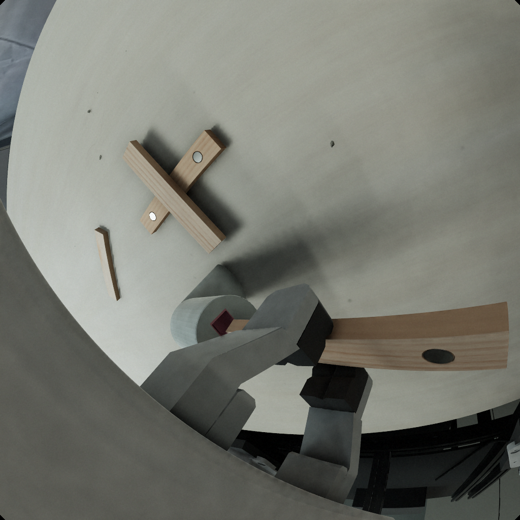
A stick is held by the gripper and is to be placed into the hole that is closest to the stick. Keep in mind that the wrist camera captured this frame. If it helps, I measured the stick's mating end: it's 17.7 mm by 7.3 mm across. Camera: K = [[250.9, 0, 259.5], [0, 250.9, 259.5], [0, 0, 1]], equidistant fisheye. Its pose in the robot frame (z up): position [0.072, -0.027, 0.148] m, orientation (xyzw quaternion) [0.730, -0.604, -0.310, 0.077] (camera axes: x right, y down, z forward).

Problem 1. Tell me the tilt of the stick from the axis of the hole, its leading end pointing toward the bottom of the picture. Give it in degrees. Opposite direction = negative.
+2
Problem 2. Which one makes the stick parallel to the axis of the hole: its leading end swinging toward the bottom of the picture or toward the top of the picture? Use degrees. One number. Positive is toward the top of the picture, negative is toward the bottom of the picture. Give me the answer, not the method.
+2
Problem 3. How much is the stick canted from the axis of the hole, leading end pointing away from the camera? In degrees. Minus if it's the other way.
-1
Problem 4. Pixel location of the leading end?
(242, 335)
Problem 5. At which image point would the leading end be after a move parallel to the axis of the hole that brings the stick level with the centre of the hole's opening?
(234, 334)
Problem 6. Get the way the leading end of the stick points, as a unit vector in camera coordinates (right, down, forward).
[-0.58, 0.19, 0.79]
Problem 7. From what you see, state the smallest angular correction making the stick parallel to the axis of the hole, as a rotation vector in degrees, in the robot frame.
[-2, -2, 0]
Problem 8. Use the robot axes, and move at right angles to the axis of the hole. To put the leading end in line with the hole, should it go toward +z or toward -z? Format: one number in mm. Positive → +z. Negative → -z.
+0.5
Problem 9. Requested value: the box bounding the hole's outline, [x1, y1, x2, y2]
[211, 310, 250, 353]
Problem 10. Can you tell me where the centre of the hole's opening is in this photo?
(231, 332)
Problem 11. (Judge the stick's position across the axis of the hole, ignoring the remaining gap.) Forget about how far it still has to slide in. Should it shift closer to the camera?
Yes
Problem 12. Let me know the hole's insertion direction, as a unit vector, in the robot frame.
[-0.63, 0.68, -0.37]
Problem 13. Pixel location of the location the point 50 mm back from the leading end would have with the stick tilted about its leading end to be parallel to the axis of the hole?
(318, 347)
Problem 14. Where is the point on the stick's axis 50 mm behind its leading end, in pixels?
(321, 342)
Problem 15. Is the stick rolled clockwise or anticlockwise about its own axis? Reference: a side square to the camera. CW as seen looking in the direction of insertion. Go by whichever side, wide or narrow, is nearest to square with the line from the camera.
clockwise
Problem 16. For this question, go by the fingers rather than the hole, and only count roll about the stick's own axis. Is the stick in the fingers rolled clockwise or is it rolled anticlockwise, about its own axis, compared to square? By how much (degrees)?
anticlockwise, 8 deg
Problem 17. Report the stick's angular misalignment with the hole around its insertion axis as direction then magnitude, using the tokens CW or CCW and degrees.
CCW 9
